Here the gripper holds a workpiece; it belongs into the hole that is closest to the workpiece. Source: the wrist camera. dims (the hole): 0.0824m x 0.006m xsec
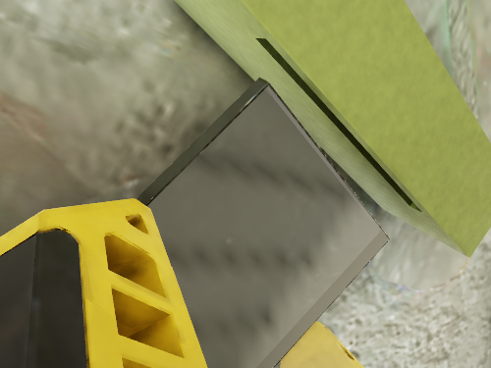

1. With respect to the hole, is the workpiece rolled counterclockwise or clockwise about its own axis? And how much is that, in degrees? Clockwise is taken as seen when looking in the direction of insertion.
9° clockwise

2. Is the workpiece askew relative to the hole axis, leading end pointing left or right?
right

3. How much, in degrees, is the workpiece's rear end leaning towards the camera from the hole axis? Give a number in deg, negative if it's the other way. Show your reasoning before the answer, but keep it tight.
Leading end at (338, 174)
50 mm back along its center line: (216, 303)
If it were straight, that would be at (229, 316)
The difference has a component of 0.4 px farther from the camera
At about 1.05 px/mm, that's 0.4 / 1.05 = 0.4 mm
Its rear end leans asin(0.4 / 50) = 0° that way
Answer: 0

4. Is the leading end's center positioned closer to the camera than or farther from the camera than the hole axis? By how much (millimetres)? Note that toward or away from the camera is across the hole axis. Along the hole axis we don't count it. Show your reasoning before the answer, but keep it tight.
Leading end at (338, 174), hole at (352, 139)
Gap along the axis ≈ 10.3 mm
Pushed straight in, it lands at (359, 147)
Its miss has a component of 2.2 px farther from the camera
Scale that way ≈ 0.79 px/mm
Offset = 2.2 / 0.79 = 2.8 mm
Answer: 2.8 mm farther

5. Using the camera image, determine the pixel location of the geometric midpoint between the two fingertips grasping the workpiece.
(232, 284)

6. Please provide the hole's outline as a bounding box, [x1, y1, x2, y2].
[255, 38, 423, 212]

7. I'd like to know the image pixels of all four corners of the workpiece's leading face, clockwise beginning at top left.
(259, 77), (269, 82), (390, 238), (381, 231)

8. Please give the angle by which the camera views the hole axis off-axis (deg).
76

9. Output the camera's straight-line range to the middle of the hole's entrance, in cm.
11.8 cm

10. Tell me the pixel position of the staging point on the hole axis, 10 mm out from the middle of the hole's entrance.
(332, 166)

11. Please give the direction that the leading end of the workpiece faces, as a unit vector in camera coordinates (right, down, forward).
[0.70, -0.71, 0.12]

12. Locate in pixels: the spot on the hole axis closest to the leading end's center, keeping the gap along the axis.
(331, 167)

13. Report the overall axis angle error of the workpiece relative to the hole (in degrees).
6
